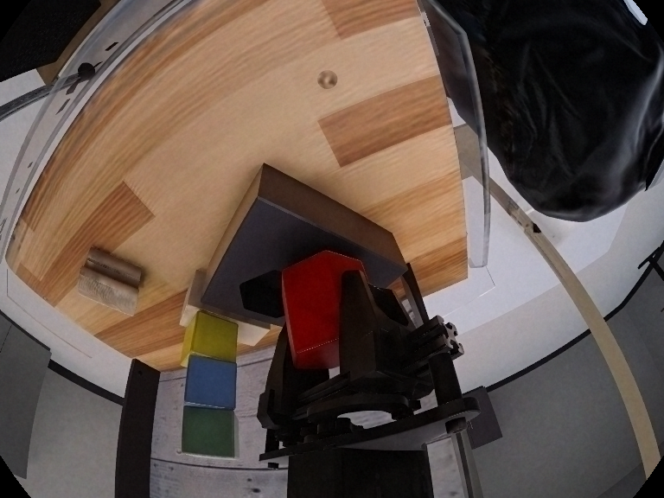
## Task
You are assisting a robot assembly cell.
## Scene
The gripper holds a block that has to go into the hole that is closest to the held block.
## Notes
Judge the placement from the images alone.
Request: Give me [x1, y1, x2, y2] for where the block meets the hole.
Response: [170, 110, 460, 400]
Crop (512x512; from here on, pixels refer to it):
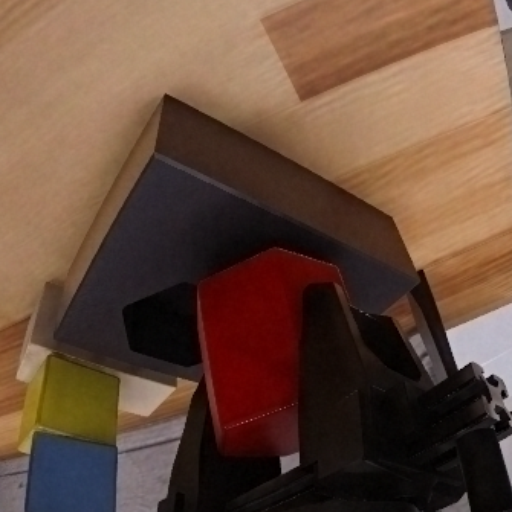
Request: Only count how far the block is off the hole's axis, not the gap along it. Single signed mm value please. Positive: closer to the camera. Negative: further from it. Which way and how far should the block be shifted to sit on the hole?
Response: -21.9
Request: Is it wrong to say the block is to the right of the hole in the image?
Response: No
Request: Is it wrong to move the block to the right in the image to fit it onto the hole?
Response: Yes
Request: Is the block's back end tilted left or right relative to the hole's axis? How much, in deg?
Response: 7° right
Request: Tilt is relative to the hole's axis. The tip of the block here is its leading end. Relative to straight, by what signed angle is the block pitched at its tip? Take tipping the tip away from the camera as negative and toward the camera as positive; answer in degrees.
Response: +6°
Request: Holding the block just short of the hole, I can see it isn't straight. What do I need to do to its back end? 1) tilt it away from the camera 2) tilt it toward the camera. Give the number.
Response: 2
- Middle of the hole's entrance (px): (186, 329)
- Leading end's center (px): (265, 297)
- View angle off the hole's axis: 53°
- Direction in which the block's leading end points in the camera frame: [-0.24, -0.74, 0.63]
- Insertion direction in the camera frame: [-0.13, -0.68, 0.72]
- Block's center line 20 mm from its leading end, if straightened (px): (273, 357)
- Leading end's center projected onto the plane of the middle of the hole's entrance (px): (262, 278)
